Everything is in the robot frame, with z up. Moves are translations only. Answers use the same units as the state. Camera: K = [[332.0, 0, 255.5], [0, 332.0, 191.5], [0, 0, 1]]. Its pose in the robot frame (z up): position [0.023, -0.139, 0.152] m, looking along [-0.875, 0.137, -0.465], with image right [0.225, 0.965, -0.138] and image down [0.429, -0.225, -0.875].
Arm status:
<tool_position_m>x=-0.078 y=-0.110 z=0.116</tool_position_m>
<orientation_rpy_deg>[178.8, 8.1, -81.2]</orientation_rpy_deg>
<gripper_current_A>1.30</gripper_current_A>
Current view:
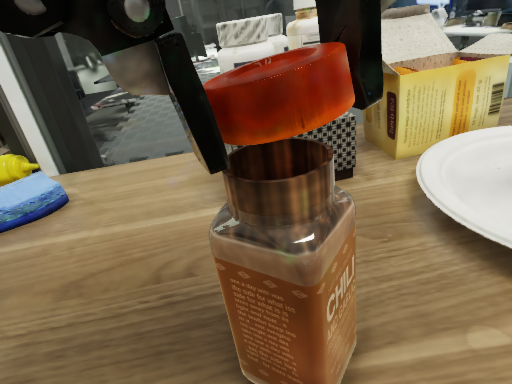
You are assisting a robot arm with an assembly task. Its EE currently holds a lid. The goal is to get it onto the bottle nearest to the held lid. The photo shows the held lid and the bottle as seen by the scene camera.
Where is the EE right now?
x=-0.078 y=-0.110 z=0.116

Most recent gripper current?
1.30 A

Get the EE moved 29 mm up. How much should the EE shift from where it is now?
x=0.000 y=0.000 z=0.029
